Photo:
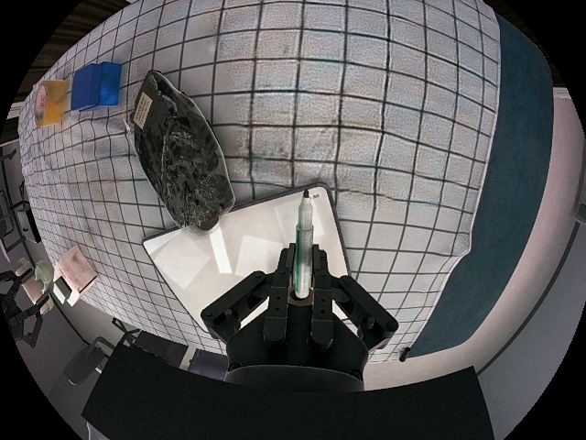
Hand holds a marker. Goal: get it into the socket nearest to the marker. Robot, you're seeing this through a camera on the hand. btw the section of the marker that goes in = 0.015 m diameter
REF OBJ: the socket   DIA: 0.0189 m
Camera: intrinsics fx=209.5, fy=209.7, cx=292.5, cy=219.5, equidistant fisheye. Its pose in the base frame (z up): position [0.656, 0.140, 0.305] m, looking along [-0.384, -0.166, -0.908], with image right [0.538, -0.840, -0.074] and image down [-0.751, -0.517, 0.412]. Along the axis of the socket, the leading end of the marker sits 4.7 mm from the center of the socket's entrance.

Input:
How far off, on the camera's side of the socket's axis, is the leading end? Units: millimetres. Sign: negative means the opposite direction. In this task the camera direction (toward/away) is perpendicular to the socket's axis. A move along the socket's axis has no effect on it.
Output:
1
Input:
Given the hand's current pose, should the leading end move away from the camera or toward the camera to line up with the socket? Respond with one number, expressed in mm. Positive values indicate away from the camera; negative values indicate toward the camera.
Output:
1
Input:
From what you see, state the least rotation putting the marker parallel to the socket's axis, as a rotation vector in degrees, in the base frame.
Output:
[-3, 5, -5]
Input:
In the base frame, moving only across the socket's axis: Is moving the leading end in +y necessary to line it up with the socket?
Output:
Yes
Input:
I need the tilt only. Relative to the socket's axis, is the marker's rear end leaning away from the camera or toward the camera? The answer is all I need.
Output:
Toward
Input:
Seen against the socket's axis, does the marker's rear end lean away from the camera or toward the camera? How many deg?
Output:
Toward, 6.4 degrees
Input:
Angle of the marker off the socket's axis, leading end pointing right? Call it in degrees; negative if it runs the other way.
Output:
4.1
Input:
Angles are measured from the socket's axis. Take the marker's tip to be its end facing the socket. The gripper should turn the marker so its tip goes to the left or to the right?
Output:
So the tip goes to the left.
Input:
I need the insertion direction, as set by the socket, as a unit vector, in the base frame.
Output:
[-0.89, -0.46, 0.00]
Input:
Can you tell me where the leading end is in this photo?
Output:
(301, 293)
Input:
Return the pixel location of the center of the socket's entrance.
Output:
(298, 295)
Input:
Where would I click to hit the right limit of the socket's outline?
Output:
(306, 296)
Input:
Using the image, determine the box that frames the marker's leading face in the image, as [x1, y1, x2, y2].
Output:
[295, 288, 308, 298]
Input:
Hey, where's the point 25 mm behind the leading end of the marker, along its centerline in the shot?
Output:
(302, 278)
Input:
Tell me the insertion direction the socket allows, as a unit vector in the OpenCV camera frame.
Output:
[-0.09, 0.90, 0.42]
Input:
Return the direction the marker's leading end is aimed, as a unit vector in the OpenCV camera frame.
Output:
[0.00, 0.86, 0.51]
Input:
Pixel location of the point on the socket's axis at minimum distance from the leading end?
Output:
(298, 292)
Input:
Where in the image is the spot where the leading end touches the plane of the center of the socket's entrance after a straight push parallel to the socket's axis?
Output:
(301, 296)
